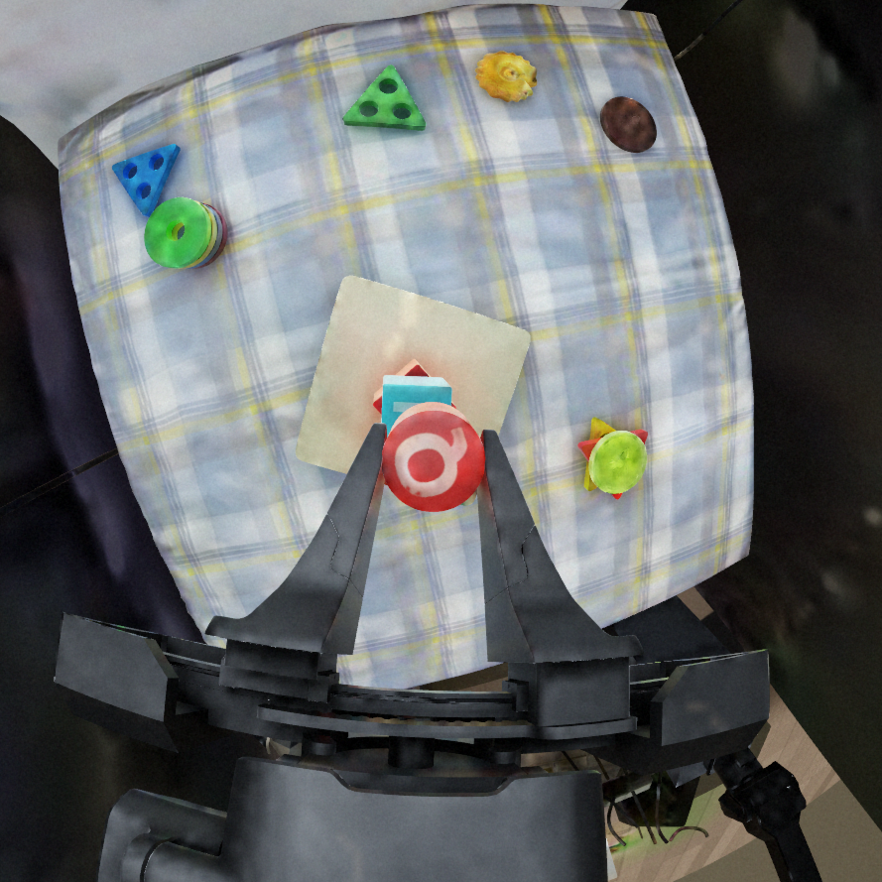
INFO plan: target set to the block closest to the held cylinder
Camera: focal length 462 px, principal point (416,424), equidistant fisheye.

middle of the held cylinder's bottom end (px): (432,445)
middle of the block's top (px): (416,420)
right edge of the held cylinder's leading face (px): (475,444)
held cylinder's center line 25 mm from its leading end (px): (433,460)
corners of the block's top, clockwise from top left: (382,383), (453,386), (448,454), (379,452)
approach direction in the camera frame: [-0.06, -0.23, 0.97]
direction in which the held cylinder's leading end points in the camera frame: [0.02, -0.14, 0.99]
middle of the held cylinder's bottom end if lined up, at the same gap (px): (421,440)
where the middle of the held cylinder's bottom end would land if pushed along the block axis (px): (424,423)

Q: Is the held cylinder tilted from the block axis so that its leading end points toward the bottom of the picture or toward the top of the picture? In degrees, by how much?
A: down, 5.4 deg

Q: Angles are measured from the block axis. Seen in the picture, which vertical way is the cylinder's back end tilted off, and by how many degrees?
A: Up, 5.4°

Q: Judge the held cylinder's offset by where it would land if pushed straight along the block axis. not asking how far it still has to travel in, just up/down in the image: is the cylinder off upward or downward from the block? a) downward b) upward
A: a

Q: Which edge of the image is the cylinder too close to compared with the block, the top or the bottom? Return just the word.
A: bottom
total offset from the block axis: 4.0 mm
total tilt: 7.0 deg
